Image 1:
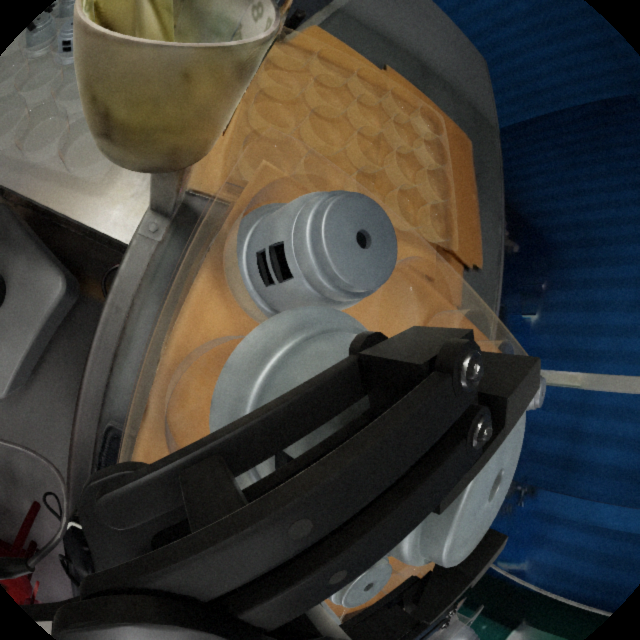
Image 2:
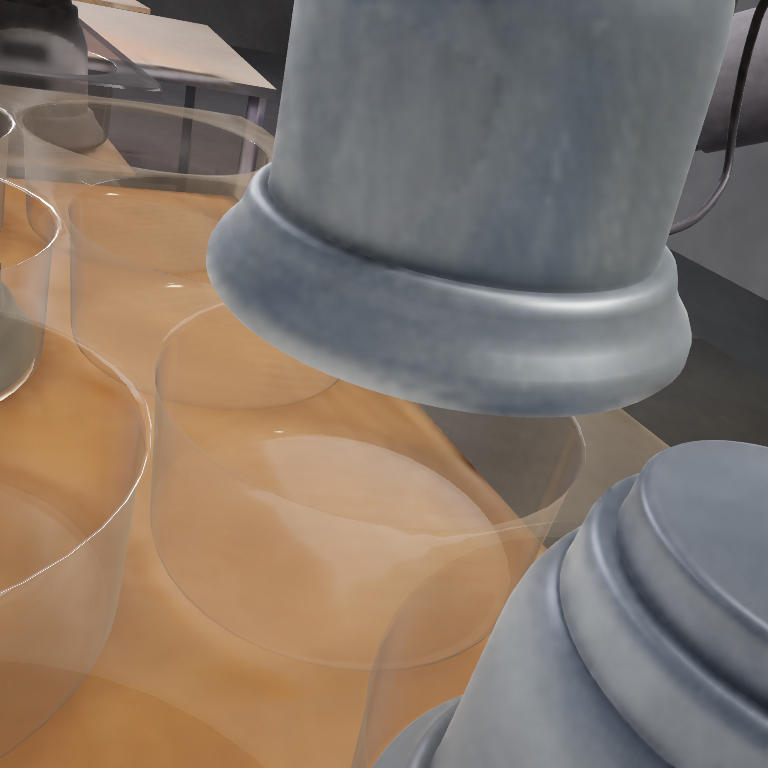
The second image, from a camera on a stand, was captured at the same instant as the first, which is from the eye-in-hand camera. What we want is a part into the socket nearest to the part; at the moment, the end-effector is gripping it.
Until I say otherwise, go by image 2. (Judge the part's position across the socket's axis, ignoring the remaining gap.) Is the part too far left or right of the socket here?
right
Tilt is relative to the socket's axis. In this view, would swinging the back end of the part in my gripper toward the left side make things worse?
Yes
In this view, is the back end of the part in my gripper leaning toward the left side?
Yes
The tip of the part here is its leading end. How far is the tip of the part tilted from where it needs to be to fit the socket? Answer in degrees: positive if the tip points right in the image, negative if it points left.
+3°
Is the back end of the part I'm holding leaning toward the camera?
Yes.
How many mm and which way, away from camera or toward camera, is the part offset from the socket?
19.9 mm toward the camera.
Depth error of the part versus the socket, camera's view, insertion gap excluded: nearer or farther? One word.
nearer
